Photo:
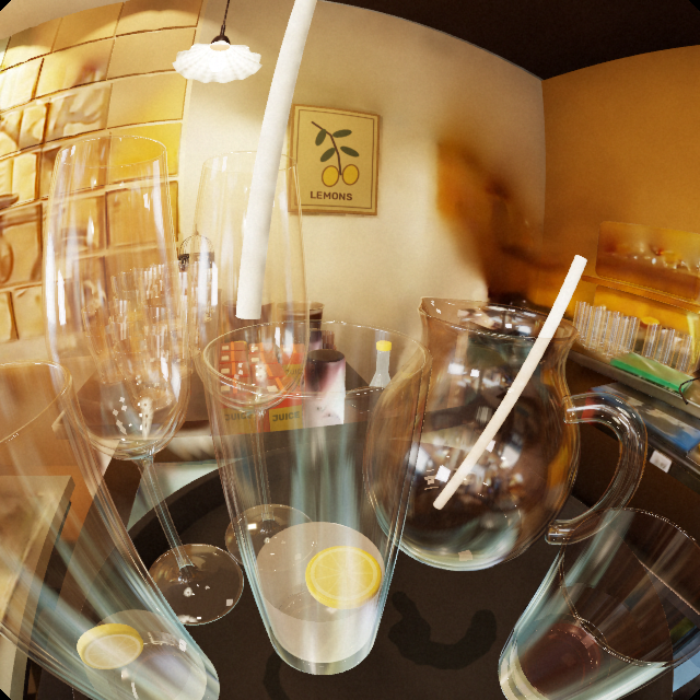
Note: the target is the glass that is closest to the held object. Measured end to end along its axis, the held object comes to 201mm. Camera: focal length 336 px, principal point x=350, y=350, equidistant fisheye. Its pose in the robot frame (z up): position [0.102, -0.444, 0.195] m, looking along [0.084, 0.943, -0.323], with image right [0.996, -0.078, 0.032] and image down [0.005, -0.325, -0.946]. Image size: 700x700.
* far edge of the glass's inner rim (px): x=307, y=320
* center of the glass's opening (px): x=316, y=346
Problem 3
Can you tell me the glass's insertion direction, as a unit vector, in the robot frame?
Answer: [0.00, 0.00, -1.00]
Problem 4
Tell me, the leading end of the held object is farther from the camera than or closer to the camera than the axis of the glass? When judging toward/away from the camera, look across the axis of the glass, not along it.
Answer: farther
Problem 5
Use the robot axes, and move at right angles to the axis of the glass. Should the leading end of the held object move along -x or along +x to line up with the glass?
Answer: +x
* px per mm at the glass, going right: 3.8
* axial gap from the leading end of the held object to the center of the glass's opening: 2.9 mm
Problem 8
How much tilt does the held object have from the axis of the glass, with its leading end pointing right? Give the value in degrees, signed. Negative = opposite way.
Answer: -6.7
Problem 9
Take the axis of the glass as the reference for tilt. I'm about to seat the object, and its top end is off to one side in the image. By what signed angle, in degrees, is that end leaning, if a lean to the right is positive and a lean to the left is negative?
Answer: 6.7°
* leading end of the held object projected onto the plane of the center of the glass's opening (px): x=248, y=326
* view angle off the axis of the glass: 71.6 deg
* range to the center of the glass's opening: 8.8 cm
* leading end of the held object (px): x=248, y=317
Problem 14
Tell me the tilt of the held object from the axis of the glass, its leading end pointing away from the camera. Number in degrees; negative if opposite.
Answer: -4.9
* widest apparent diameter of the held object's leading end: 24 px
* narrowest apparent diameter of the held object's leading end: 4 px
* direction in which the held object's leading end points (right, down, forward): [-0.13, 0.97, 0.22]
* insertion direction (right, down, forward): [-0.03, 0.95, 0.32]
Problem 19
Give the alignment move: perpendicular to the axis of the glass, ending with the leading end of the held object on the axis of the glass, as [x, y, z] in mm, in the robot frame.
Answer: [22.5, -21.0, 0.0]
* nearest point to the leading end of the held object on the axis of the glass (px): x=316, y=336
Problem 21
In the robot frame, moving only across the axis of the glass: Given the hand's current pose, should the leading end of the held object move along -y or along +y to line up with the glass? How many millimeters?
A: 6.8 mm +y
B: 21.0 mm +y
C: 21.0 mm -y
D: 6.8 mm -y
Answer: C
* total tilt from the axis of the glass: 8.3 deg
